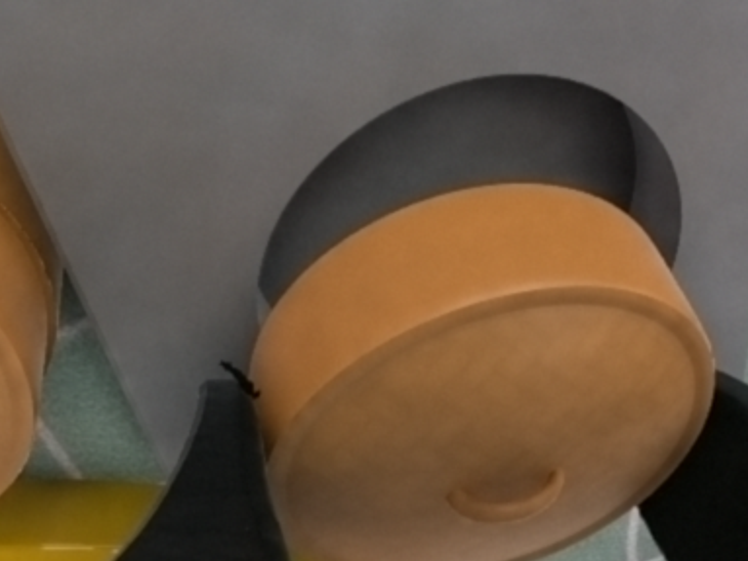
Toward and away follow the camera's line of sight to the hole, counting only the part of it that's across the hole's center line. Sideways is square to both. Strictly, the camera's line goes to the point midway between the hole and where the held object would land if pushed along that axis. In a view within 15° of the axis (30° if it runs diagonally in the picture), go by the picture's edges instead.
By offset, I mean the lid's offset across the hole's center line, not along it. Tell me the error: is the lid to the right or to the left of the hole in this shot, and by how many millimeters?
To the left, 6.3 millimeters
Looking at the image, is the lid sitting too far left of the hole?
Yes
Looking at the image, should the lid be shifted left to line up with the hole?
No
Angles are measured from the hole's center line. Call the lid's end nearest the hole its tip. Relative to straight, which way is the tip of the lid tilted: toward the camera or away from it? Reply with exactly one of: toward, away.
toward
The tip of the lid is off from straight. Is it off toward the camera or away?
toward
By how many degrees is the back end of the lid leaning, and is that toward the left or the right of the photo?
2°, toward the left.
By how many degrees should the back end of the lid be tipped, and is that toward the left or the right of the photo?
2°, toward the right.
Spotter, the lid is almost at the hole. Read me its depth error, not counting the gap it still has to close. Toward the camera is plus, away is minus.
-8.1 mm
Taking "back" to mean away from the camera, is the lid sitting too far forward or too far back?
too far back
